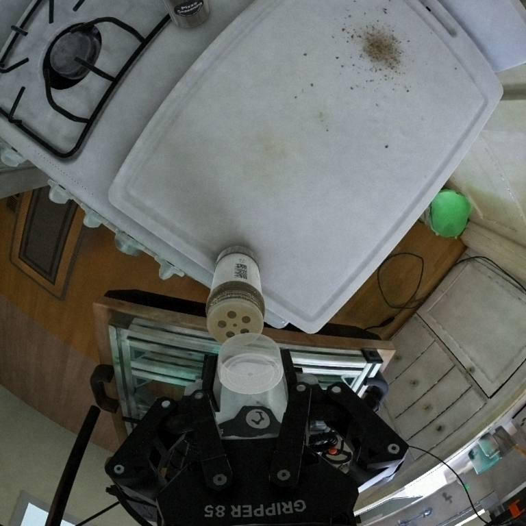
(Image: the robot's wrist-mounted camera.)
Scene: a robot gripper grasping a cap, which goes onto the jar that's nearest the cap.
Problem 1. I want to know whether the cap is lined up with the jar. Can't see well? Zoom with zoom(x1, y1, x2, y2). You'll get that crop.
zoom(150, 290, 290, 430)
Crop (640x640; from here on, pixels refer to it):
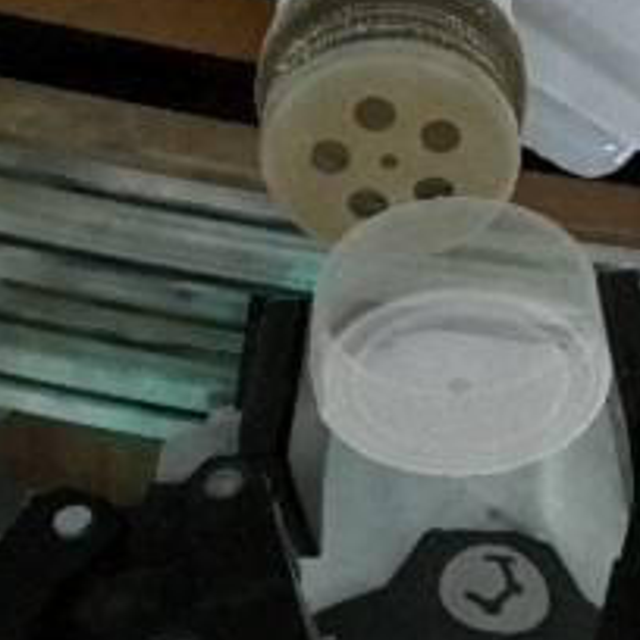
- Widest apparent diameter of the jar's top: 264 px
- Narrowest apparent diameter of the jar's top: 210 px
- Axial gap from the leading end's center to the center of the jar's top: 8 mm
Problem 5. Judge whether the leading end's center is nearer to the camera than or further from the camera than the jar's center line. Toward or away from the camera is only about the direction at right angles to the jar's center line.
Further
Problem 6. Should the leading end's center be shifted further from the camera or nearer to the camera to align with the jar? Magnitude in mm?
22 mm nearer
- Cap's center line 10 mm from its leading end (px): (458, 349)
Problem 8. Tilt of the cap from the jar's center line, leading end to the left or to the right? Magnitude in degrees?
1 deg right
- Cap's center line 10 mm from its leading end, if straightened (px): (459, 347)
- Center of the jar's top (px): (389, 162)
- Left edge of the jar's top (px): (257, 163)
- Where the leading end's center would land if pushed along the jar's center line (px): (454, 270)
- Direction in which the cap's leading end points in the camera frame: [-0.07, -0.42, 0.90]
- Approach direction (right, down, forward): [-0.08, -0.38, 0.92]
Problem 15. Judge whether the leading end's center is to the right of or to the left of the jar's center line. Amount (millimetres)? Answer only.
10 mm right
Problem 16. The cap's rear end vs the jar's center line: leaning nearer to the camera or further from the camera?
Further
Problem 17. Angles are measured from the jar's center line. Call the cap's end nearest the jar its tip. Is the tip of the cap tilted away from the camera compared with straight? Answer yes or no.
no
